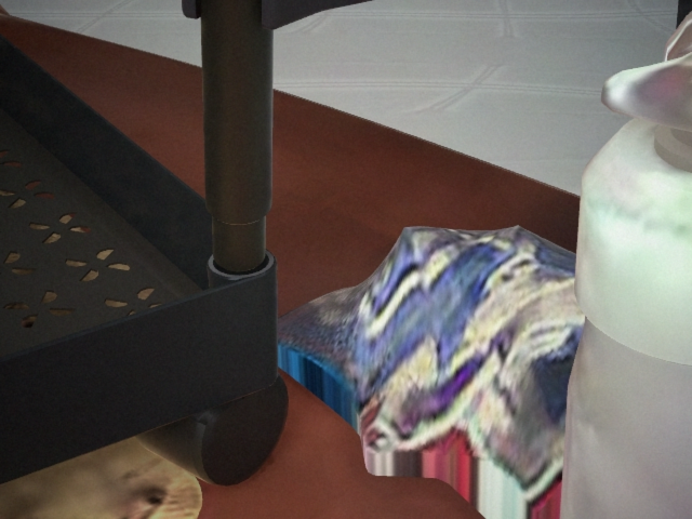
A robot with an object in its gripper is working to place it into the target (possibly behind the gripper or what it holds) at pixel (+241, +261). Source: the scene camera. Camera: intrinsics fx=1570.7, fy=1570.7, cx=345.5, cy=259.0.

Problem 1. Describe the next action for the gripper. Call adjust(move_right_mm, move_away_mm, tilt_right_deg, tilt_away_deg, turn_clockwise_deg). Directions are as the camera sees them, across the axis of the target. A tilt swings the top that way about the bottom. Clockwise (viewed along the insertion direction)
adjust(0.4, 0.2, -2, 11, 0)
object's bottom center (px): [239, 255]
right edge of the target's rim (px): [268, 259]
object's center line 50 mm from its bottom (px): [237, 97]
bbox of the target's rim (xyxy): [214, 248, 267, 274]
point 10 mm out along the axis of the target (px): [239, 227]
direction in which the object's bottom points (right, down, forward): [-0.04, 0.76, 0.65]
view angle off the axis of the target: 61 deg
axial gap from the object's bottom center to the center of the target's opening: 1.8 mm
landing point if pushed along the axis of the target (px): [239, 261]
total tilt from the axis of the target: 12 deg
